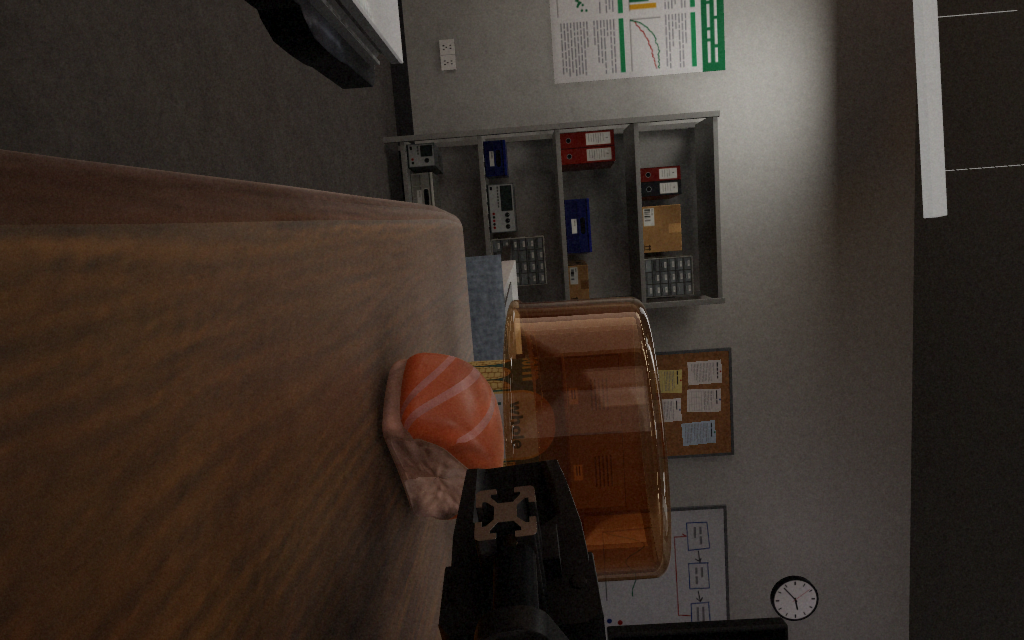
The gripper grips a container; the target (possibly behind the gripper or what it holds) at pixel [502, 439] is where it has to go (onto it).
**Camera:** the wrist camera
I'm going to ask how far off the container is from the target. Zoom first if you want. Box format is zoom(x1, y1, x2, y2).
zoom(270, 130, 780, 640)
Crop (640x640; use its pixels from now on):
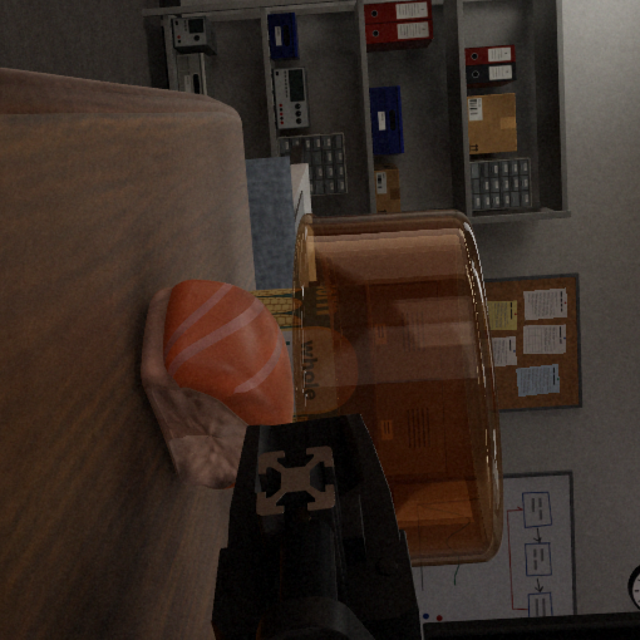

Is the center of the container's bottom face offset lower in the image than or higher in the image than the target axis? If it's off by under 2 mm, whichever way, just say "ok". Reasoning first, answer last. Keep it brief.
Leading end at (319, 388), target at (292, 388)
Gap along the axis ≈ 6.7 mm
Pushed straight on, it lands at (291, 389)
Its miss has a component of 1.8 px toward the bottom of the picture
Scale that way ≈ 4.18 px/mm
Offset = 1.8 / 4.18 = 0.4 mm
Answer: ok

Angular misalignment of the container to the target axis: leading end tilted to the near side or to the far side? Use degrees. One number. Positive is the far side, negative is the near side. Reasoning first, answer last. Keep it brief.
If it were straight, the container would be seen about 88° from end-on
It's seen about 83° from end-on
Its tail end leans 88 - 83 = 5° to the near side, so its leading end points to the far side
Answer: 5
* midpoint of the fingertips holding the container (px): (324, 512)
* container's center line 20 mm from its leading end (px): (402, 383)
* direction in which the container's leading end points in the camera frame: [-0.99, 0.08, 0.12]
